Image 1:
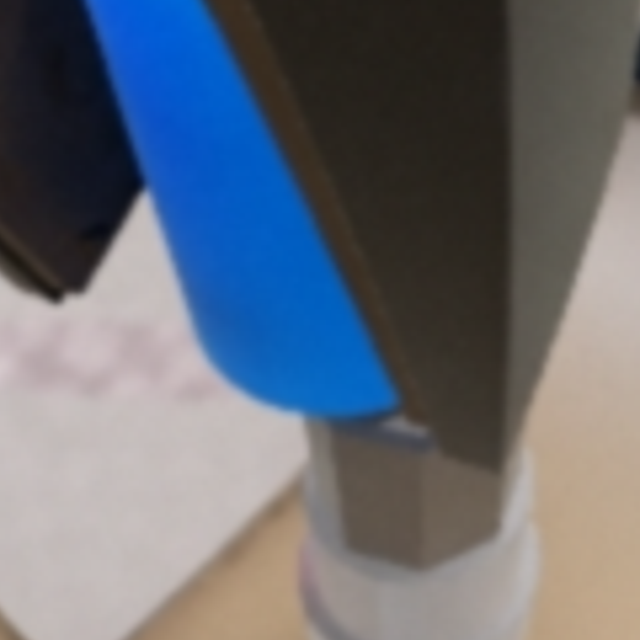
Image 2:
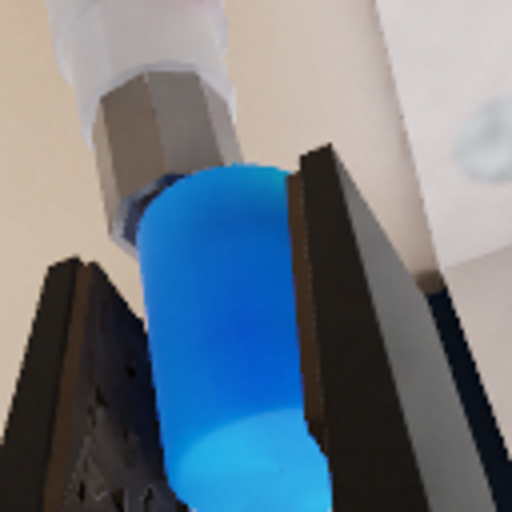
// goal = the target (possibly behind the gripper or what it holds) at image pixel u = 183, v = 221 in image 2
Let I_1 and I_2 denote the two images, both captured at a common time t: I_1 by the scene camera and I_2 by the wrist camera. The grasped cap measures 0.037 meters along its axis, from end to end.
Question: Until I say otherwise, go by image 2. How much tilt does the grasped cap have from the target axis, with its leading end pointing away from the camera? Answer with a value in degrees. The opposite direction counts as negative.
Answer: 3
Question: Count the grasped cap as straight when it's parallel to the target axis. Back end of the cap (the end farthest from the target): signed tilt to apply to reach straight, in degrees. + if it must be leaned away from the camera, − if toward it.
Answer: 3°
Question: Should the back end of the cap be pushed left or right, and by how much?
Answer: Right, 3°
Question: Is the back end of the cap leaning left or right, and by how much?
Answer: Left, 3°
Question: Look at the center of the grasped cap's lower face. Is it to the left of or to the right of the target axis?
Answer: right
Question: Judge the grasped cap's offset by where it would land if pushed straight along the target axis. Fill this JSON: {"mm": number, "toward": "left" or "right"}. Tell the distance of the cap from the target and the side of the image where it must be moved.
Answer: {"mm": 6, "toward": "left"}
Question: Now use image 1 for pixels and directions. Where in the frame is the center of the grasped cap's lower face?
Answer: (343, 284)
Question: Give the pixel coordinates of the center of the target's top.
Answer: (414, 351)
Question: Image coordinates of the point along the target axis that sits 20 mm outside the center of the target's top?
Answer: (402, 155)
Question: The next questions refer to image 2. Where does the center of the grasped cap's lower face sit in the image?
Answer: (234, 232)
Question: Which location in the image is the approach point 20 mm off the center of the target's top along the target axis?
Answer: (212, 342)
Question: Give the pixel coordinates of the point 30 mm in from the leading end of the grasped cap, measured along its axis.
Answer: (271, 420)
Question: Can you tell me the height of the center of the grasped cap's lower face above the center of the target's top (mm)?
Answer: 5 mm
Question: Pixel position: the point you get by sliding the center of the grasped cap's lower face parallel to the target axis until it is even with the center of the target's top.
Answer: (226, 203)
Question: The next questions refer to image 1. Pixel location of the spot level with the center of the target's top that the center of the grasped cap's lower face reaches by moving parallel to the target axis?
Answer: (348, 325)
